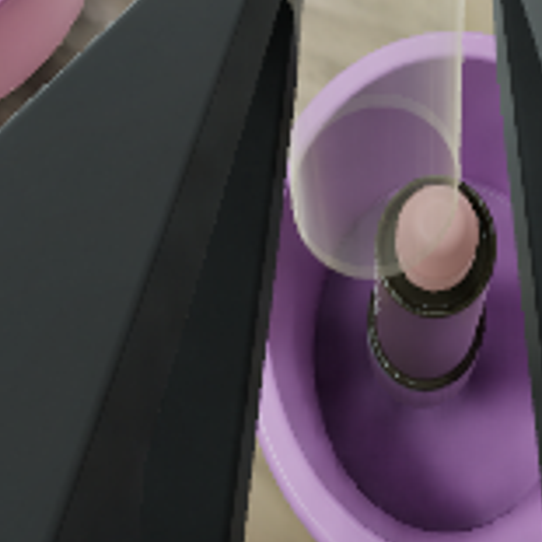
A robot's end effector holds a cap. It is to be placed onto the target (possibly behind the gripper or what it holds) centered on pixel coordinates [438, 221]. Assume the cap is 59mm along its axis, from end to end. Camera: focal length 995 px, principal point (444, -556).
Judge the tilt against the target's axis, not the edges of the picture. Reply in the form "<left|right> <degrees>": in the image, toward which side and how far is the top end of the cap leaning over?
left 2

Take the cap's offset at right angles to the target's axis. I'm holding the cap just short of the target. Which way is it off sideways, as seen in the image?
Left.

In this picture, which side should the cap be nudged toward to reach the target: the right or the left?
It should be nudged toward the right.

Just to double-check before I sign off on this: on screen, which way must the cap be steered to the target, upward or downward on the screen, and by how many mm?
Downward, 1.9 mm

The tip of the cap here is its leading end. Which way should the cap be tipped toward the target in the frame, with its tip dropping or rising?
rising

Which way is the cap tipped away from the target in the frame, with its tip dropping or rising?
dropping

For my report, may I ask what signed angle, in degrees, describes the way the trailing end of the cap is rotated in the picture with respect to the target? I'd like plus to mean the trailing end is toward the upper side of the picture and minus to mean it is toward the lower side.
+13°
